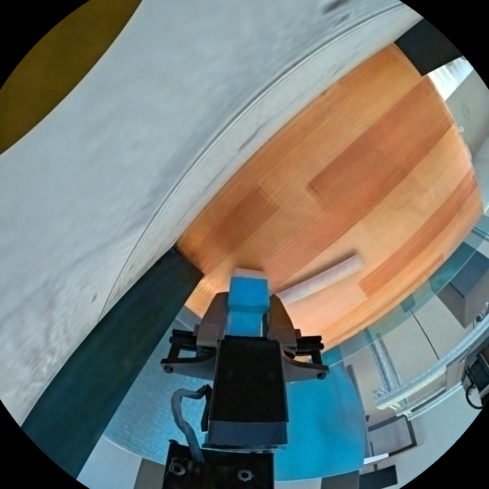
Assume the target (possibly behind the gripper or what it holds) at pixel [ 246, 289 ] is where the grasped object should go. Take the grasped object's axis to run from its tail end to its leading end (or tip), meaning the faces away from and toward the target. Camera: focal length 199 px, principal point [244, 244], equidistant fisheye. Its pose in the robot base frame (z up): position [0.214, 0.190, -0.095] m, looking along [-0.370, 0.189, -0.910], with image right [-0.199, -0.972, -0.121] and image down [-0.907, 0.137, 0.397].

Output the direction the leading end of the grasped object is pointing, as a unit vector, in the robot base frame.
[0.11, 0.07, -0.99]

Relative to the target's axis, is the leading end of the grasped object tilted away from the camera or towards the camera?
Towards

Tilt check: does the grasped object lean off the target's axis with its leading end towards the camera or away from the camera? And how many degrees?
Towards, 5°

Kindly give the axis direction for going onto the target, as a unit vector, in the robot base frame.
[0.00, 0.00, -1.00]

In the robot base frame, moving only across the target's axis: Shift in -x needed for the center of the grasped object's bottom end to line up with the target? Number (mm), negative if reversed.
1.4

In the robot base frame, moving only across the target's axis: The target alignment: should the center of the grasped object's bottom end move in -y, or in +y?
+y

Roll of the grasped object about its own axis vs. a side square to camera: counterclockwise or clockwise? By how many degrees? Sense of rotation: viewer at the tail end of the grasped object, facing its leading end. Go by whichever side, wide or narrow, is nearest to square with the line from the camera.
Clockwise, 4°

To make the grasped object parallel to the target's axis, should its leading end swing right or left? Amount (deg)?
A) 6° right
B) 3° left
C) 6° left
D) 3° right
A

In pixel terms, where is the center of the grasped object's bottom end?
[246, 303]

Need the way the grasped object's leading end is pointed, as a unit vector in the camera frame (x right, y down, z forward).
[0.03, -0.48, 0.88]

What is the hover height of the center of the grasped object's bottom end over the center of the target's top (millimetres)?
23.2 mm

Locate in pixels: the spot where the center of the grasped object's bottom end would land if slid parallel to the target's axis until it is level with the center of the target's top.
[249, 288]

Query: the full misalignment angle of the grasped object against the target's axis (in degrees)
7°
